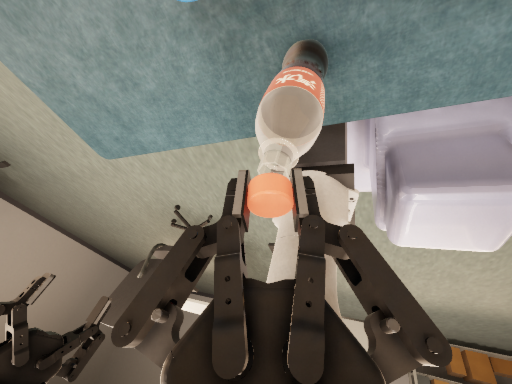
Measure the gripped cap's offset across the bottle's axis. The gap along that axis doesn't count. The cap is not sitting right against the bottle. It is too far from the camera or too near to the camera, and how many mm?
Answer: Too near to the camera, by 3.8 mm.
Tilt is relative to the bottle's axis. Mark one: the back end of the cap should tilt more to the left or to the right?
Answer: left
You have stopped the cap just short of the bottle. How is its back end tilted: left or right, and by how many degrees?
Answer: Right, 14°
